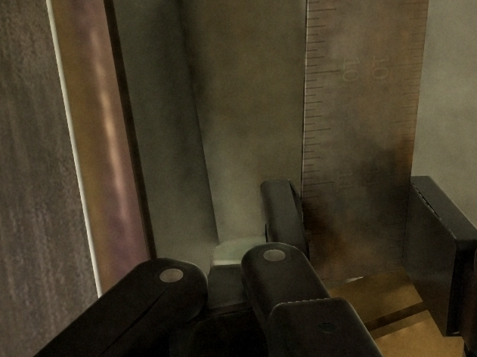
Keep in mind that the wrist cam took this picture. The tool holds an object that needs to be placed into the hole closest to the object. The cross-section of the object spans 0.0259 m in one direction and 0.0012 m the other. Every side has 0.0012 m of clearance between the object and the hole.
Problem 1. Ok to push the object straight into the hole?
Not yet. Swing the object's back end 15° left, pivoting on its leading end. Shift the object 7 mm right and 7 mm towards the camera. Then guide it straight in.

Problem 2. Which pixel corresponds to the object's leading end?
[350, 277]

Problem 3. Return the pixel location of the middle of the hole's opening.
[391, 318]

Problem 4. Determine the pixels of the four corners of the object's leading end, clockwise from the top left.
[297, 283], [399, 269], [401, 271], [299, 285]

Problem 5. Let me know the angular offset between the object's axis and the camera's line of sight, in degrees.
58

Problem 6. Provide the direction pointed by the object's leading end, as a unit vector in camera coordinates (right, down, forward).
[0.04, 0.91, 0.42]

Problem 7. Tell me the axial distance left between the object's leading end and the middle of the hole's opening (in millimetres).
9

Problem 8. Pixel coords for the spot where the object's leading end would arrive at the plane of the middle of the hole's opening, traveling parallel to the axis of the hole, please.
[357, 307]

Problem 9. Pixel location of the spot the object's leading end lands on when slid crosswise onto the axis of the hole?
[384, 287]

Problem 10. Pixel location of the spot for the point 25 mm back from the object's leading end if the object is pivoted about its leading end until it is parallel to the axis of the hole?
[326, 187]

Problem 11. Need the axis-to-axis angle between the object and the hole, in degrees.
15
